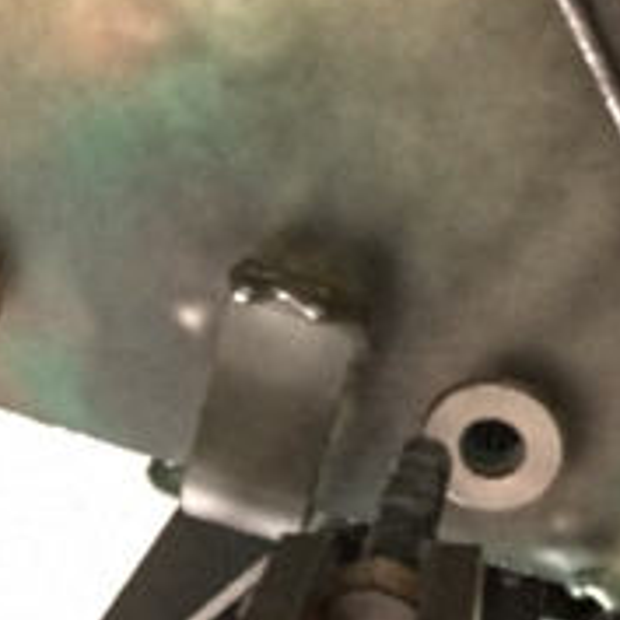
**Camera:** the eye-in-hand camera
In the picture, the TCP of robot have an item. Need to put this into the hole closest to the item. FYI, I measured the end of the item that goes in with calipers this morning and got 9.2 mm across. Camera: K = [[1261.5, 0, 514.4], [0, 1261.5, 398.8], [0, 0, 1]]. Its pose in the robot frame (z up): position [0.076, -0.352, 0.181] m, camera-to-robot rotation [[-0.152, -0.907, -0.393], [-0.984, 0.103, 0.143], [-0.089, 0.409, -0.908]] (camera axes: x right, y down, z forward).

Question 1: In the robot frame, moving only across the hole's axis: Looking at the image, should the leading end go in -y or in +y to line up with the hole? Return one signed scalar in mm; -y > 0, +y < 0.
9.3
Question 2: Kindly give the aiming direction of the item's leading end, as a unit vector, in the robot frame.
[0.02, 0.01, -1.00]
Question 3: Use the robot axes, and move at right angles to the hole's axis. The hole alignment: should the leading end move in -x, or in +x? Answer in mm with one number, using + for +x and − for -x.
-2.6
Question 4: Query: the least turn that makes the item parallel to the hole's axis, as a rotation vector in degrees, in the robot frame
[-1, 1, 0]
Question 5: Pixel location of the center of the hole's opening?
(492, 448)
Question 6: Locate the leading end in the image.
(425, 459)
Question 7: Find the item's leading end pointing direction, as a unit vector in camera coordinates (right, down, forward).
[0.08, -0.43, 0.90]
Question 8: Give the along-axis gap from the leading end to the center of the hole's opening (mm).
7.0
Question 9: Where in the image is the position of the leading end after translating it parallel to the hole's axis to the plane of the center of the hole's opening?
(432, 439)
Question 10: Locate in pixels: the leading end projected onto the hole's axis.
(487, 468)
